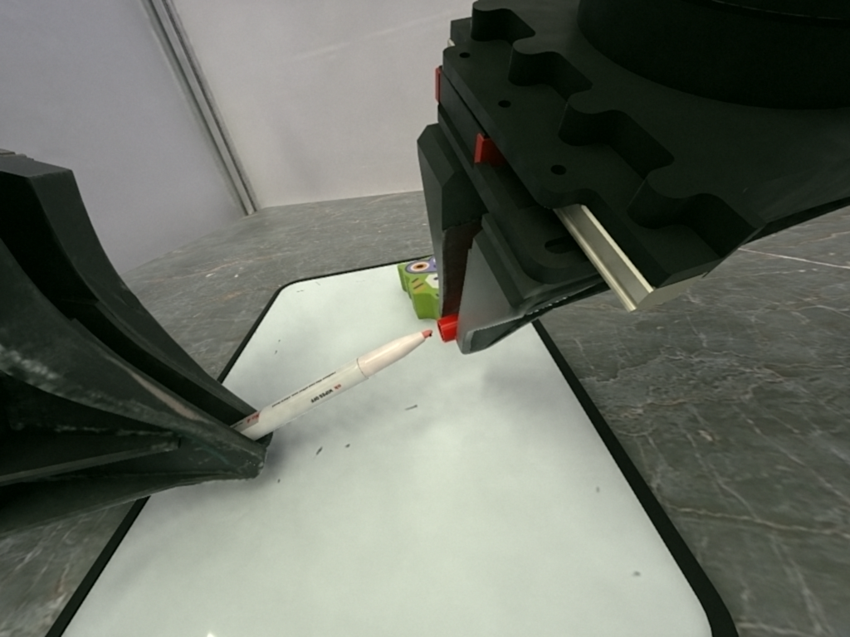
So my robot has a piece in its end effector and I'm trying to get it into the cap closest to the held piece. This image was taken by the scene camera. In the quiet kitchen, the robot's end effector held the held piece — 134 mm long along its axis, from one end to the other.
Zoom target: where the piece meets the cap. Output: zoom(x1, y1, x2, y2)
zoom(380, 300, 480, 400)
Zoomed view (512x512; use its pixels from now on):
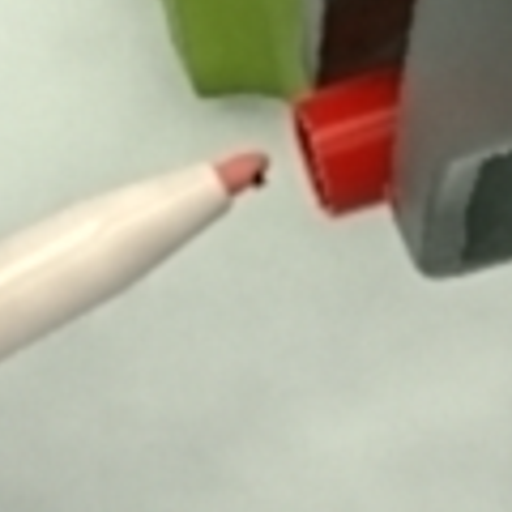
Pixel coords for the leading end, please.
[269, 158]
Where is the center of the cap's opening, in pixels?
[310, 160]
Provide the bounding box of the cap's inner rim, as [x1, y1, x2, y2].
[293, 110, 327, 211]
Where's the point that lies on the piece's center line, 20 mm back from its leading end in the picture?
[51, 276]
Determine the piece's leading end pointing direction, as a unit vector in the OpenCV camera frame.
[0.88, -0.48, -0.03]
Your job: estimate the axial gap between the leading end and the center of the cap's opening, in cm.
0.38 cm
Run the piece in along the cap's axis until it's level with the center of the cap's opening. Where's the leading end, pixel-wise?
[314, 145]
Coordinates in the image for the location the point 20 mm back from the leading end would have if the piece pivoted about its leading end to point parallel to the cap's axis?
[29, 232]
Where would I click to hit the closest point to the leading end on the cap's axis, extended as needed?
[266, 174]
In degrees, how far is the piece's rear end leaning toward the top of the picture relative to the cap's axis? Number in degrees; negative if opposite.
-11
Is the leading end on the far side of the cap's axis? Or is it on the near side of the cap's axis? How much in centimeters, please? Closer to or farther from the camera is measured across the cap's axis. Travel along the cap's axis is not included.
Unclear from this view: somewhere between 1.30 cm to the near side and 0.20 cm to the near side. A closer look or another angle would help.
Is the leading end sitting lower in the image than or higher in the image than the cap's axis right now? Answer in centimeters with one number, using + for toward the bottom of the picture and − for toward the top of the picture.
-0.11
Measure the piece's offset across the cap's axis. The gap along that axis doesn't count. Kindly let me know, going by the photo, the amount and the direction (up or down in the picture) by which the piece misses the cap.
Up, 1.1 mm
